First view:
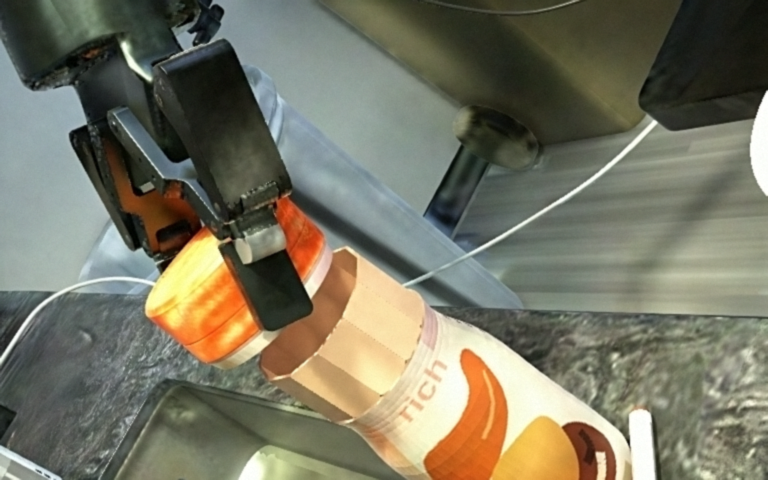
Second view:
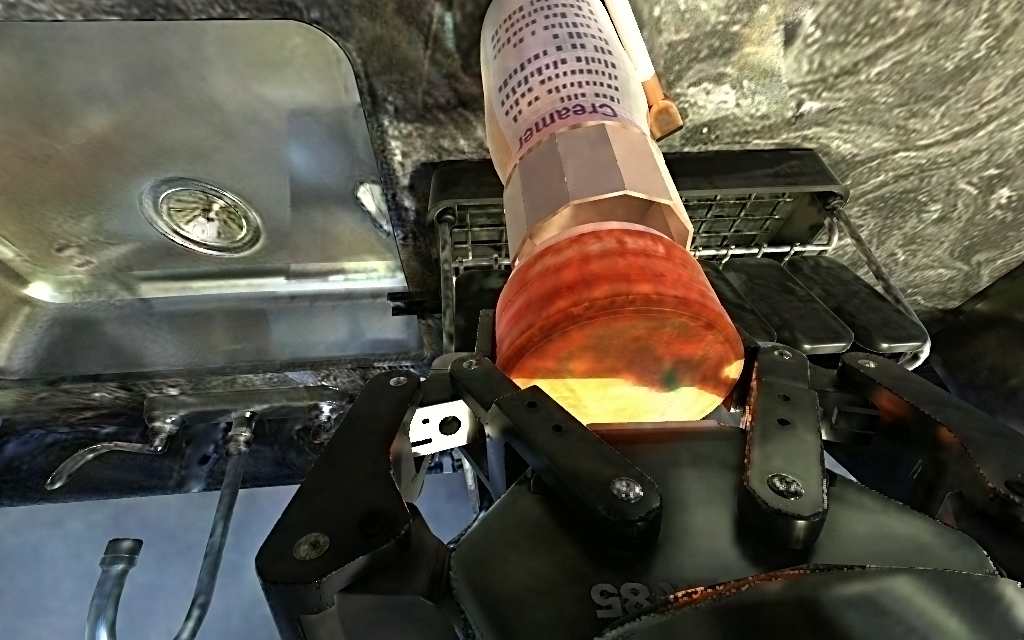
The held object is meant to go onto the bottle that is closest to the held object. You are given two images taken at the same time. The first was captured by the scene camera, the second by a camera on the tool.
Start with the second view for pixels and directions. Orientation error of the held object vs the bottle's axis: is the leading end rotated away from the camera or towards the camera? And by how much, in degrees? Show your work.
If it were straight, the held object would be seen about 56° from end-on
It's seen about 45° from end-on
Its back end leans 56 - 45 = 11° towards the camera, so its leading end points away from the camera
So: away, 11 degrees
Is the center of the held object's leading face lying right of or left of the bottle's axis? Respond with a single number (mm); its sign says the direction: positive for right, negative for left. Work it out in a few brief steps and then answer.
Leading end at (595, 301), bottle at (600, 262)
Gap along the axis ≈ 12.9 mm
Pushed straight on, it lands at (589, 272)
Its miss has a component of 13.4 px left
Scale that way ≈ 2.8 px/mm
Offset = 13.4 / 2.8 = 4.8 mm
So: -4.8
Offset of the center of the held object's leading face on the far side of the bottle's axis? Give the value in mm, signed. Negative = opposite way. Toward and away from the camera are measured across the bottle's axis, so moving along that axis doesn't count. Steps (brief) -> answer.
The second view: leading end at (595, 301), bottle at (600, 262)
The first view: leading end at (274, 307), bottle at (308, 312)
Let g be the gap along the axis, d the offset away from the second view's camera, and s the offset to the right in the second view
s ≈ -4.8 mm
In the second view it looks 12.6 mm out along the axis: 0.78 g + 0.63 d + 0.01 s = 12.6
In the first view it looks 12.6 mm out along the axis: 0.92 g - 0.2 d - 0.33 s = 12.6
Solving: g = 12.9 mm, d = 4.1 mm
So: +4.1
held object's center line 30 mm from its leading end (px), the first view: (221, 258)
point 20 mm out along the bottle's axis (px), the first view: (270, 286)
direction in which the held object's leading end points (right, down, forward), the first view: [0.68, 0.67, 0.29]
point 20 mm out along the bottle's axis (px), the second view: (612, 307)
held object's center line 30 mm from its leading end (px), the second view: (610, 368)
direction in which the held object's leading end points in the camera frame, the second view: [-0.02, -0.72, 0.69]
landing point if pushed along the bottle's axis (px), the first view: (298, 323)
